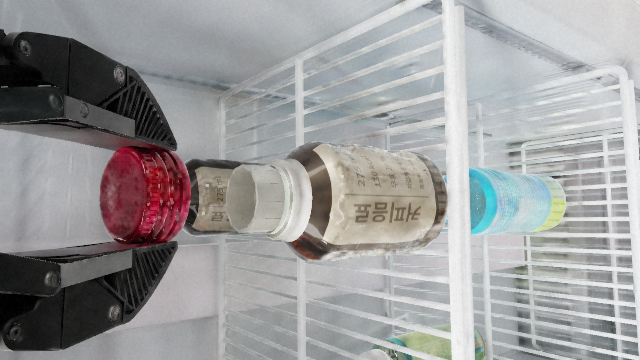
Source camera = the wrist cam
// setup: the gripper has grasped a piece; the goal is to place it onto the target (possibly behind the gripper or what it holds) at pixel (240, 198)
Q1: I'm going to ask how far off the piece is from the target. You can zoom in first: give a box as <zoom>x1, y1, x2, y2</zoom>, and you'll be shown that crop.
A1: <zoom>80, 40, 360, 320</zoom>
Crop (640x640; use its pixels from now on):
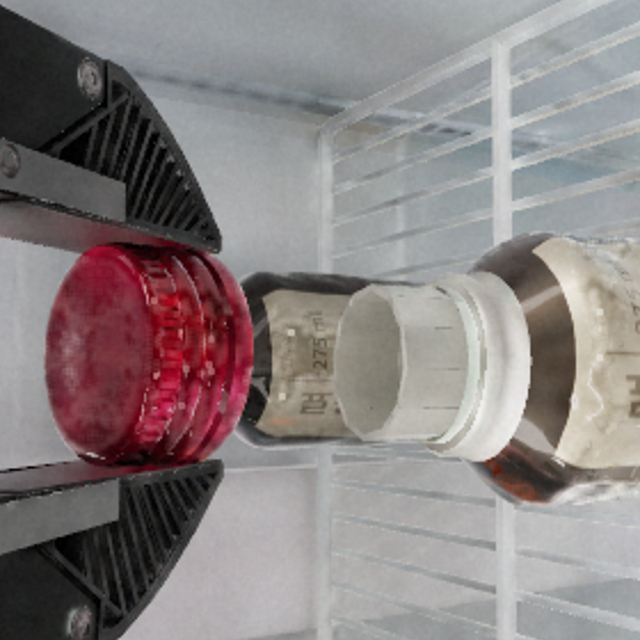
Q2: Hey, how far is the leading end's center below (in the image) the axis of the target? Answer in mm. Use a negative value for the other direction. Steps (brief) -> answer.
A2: Leading end at (194, 356), target at (367, 362)
Gap along the axis ≈ 39.8 mm
Pushed straight on, it lands at (390, 360)
Its miss has a component of 2.9 px up in the image
Scale that way ≈ 4.8 px/mm
Offset = 2.9 / 4.8 = 0.6 mm
Answer: -0.6
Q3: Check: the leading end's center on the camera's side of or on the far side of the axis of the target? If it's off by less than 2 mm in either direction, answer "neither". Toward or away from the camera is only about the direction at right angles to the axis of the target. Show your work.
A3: Leading end at (194, 356), target at (367, 362)
Gap along the axis ≈ 39.8 mm
Pushed straight on, it lands at (390, 360)
Its miss has a component of 22.7 px towards the camera
Scale that way ≈ 2.32 px/mm
Offset = 22.7 / 2.32 = 9.8 mm
Answer: camera's side
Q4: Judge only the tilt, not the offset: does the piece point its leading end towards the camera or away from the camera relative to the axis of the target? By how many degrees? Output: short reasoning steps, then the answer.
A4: Leading end at (194, 356)
10 mm back along its center line: (142, 355)
If it were straight, that would be at (136, 355)
The difference has a component of 4.2 px towards the camera
At about 1.71 px/mm, that's 4.2 / 1.71 = 2.5 mm
Its back end leans asin(2.5 / 10) = 14° that way, so its leading end points away from the camera
Answer: away, 14°
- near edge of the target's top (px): (406, 363)
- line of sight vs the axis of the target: 62°
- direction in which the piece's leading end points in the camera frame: [0.61, 0.05, 0.79]
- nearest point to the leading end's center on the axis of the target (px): (176, 359)
